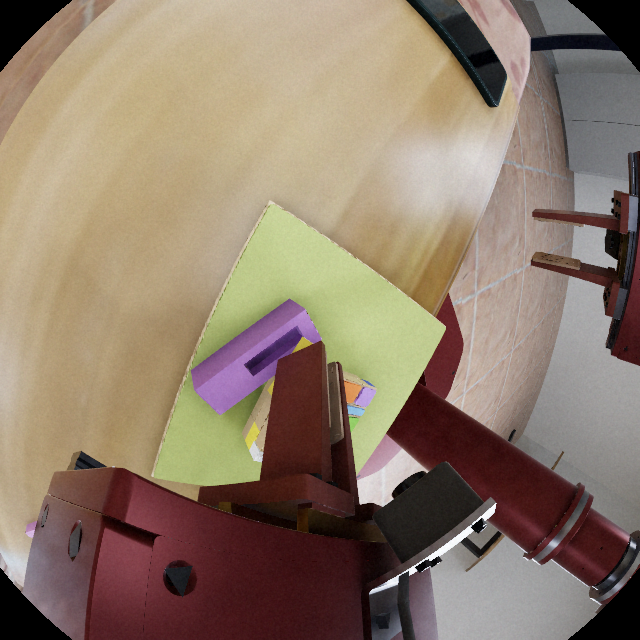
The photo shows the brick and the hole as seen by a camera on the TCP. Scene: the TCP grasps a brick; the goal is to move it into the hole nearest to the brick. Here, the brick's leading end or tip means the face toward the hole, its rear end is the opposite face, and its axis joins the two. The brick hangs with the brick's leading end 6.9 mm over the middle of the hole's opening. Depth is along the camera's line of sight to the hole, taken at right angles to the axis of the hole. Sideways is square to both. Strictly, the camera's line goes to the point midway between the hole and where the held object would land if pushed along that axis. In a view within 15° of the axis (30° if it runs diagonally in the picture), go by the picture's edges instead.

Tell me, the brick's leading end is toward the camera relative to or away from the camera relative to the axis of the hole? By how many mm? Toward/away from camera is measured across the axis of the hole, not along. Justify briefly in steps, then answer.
Leading end at (290, 366), hole at (274, 351)
Gap along the axis ≈ 6.9 mm
Pushed straight in, it lands at (285, 360)
Its miss has a component of 14.1 px away from the camera
Scale that way ≈ 1.66 px/mm
Offset = 14.1 / 1.66 = 8.5 mm
Answer: away, 8.5 mm

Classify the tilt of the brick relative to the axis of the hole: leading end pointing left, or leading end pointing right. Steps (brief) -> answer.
Leading end at (290, 366)
10 mm back along its center line: (299, 375)
If it were straight, that would be at (298, 376)
The difference has a component of 1.1 px right
At about 2.14 px/mm, that's 1.1 / 2.14 = 0.5 mm
Its rear end leans asin(0.5 / 10) = 3° that way, so its leading end points left
Answer: left

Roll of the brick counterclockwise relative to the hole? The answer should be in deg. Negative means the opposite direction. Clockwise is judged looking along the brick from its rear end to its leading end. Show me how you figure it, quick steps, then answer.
Across its leading end, its midline runs from (273, 392) to (308, 340)
Matched to the hole, that would run from (265, 386) to (315, 347)
So it's rolled about 22° counterclockwise
Answer: 22
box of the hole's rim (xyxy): [243, 325, 304, 376]
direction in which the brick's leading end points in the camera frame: [-0.51, -0.28, 0.81]
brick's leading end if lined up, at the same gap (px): (279, 357)
